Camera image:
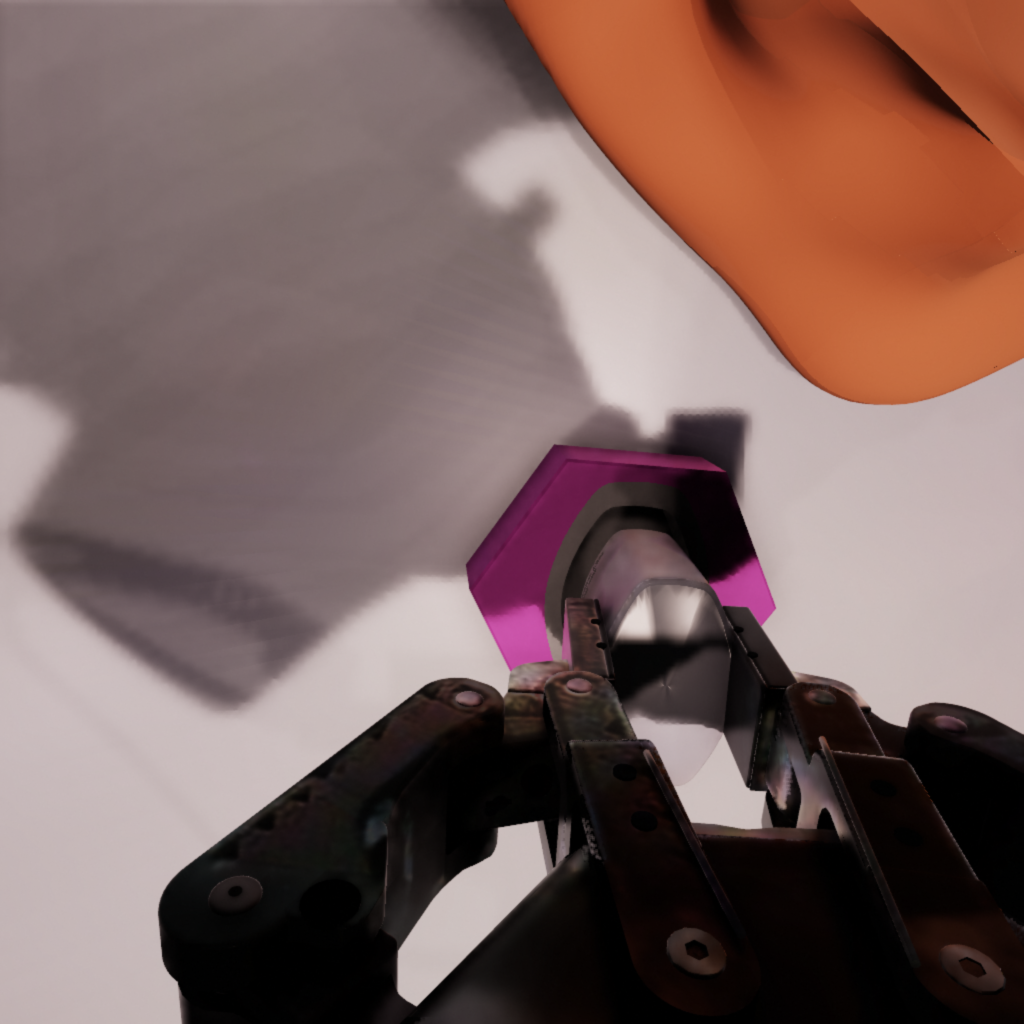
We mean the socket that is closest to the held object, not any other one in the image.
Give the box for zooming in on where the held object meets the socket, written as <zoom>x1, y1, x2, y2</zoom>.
<zoom>470, 420, 860, 810</zoom>
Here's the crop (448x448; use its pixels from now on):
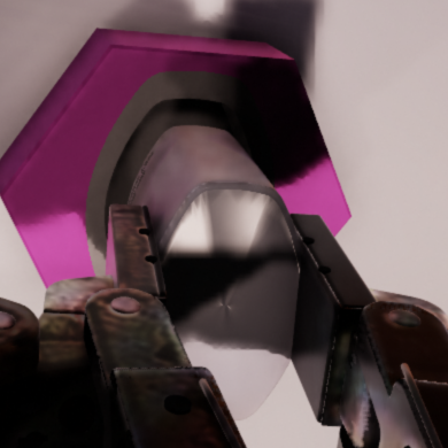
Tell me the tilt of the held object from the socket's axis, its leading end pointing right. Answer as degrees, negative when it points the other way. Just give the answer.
7
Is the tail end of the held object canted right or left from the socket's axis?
left
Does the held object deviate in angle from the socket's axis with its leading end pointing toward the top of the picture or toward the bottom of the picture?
down
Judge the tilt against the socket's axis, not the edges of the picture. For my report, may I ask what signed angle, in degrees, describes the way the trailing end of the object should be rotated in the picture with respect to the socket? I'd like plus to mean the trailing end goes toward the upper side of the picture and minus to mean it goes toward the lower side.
-5°
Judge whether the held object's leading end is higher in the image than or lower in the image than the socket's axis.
lower
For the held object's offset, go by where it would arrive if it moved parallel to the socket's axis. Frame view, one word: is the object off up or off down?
down
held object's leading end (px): (189, 225)
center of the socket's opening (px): (180, 206)
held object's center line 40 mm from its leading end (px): (219, 294)
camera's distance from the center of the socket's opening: 21.0 cm
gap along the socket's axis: 6.6 mm
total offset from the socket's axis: 1.9 mm
